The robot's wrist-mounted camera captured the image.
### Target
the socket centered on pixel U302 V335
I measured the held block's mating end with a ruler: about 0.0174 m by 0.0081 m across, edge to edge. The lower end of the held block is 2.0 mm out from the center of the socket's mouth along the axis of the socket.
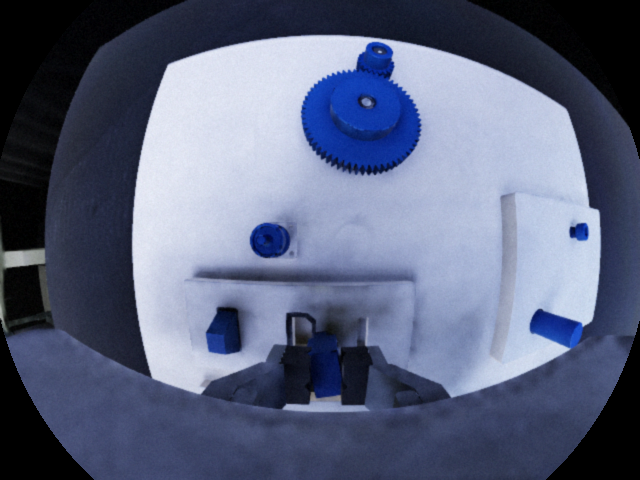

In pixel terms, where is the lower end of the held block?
(326, 347)
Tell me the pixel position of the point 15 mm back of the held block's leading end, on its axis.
(326, 362)
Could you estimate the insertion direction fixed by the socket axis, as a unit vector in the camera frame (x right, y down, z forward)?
[0.02, 0.01, 1.00]
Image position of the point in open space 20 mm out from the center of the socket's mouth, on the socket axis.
(297, 355)
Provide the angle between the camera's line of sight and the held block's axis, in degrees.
25.2°
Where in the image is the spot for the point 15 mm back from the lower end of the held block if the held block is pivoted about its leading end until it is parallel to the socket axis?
(326, 363)
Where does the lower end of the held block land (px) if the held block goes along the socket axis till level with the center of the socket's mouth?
(326, 345)
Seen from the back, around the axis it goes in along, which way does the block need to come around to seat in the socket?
Clockwise
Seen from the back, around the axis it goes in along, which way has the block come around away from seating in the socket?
Counterclockwise
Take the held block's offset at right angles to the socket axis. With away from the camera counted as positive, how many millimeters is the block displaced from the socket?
4 mm
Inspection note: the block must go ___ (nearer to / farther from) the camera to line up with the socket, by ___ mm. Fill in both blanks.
Nearer to, 4 mm
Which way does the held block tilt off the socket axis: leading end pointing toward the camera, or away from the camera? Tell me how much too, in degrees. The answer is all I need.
away, 1.3°
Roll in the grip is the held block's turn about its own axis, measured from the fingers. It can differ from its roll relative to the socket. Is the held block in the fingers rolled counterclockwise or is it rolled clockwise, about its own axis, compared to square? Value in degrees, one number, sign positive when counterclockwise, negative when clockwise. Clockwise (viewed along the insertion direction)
11.0
